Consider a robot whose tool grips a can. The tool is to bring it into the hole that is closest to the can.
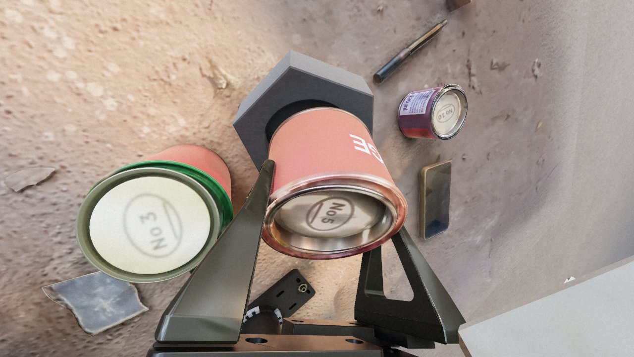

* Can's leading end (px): (321, 156)
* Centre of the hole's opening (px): (309, 144)
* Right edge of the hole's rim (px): (355, 138)
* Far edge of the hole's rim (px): (314, 175)
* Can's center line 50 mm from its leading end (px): (327, 208)
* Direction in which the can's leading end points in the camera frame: [-0.06, -0.69, 0.72]
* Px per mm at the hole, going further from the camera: 0.9
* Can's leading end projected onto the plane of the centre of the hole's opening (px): (317, 131)
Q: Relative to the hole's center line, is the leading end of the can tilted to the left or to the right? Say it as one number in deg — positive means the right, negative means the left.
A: 1
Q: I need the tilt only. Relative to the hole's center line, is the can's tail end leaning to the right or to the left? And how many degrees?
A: Left, 1°
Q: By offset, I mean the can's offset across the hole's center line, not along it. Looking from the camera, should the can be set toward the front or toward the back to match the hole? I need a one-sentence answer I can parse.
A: It should be set toward the back.
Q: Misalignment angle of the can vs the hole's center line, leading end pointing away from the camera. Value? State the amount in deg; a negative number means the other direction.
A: 3
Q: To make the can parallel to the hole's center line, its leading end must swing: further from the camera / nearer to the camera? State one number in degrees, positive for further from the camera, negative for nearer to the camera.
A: -3
